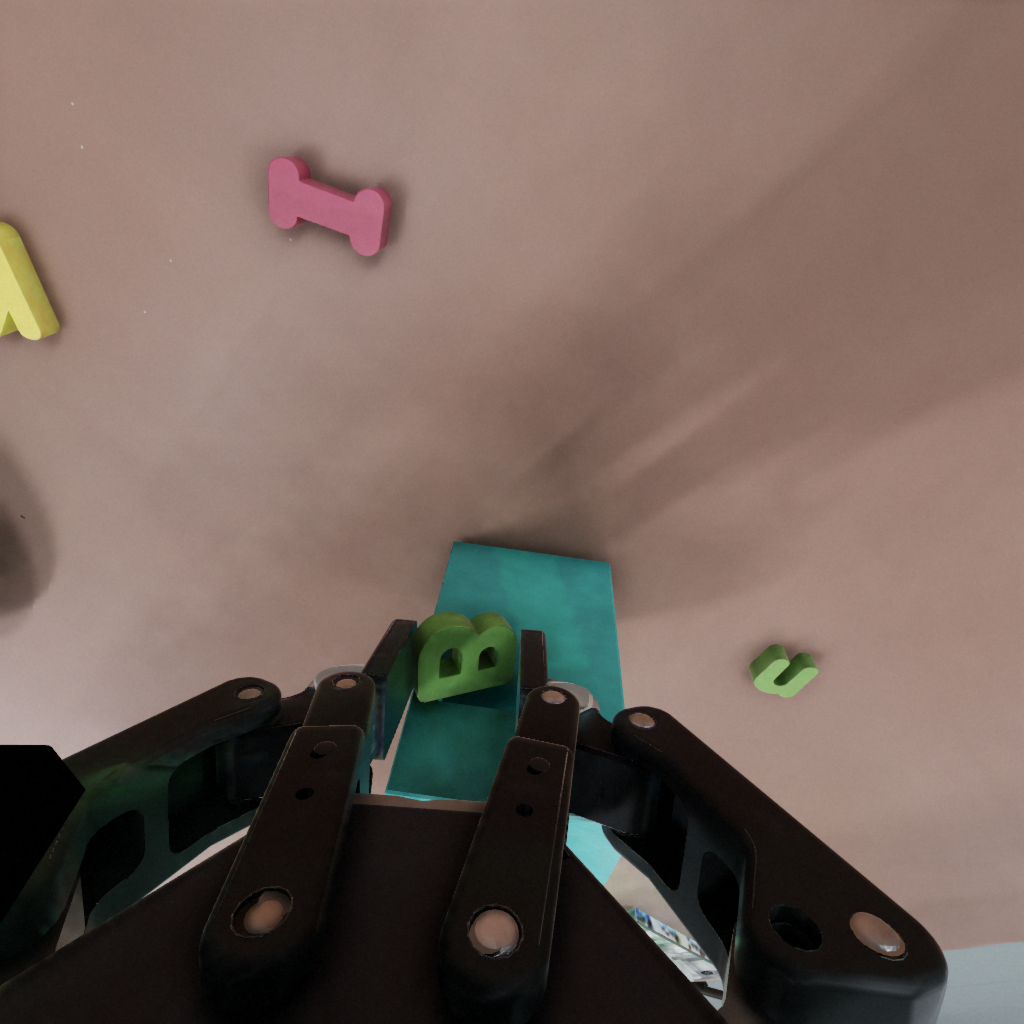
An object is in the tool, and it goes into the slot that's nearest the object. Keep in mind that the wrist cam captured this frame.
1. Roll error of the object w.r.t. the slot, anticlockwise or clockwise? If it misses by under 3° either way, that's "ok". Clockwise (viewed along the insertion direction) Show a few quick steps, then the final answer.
Across its leading end, its midline runs from [414, 695] to [505, 674]
Matched to the slot, that would run from [414, 678] to [510, 690]
So it's rolled about 28° anticlockwise
Answer: anticlockwise
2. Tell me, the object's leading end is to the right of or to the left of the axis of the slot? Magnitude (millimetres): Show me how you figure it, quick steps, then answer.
Leading end at [462, 684], slot at [491, 695]
Gap along the axis ≈ 3.7 mm
Pushed straight in, it lands at [461, 691]
Its miss has a component of 30.0 px to the left
Scale that way ≈ 3.2 px/mm
Offset = 30.0 / 3.2 = 9.4 mm
Answer: left, 9.4 mm
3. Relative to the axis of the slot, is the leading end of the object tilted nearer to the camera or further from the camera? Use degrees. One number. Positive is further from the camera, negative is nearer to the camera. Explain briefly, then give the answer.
If it were straight, the object would be seen about 35° from end-on
It's seen about 50° from end-on
Its tail end leans 50 - 35 = 15° further from the camera, so its leading end points nearer to the camera
Answer: -15
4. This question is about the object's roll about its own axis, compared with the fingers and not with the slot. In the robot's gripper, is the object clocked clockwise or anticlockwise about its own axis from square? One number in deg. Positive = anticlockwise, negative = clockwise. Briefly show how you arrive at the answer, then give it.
Across its leading end, its midline runs from [414, 695] to [505, 674]
Square in the fingers, that would run from [414, 679] to [510, 689]
So it's rolled about 27° anticlockwise
Answer: 27
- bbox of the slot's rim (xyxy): [437, 676, 542, 715]
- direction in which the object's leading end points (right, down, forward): [-0.11, 0.92, 0.37]
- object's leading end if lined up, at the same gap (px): [492, 688]
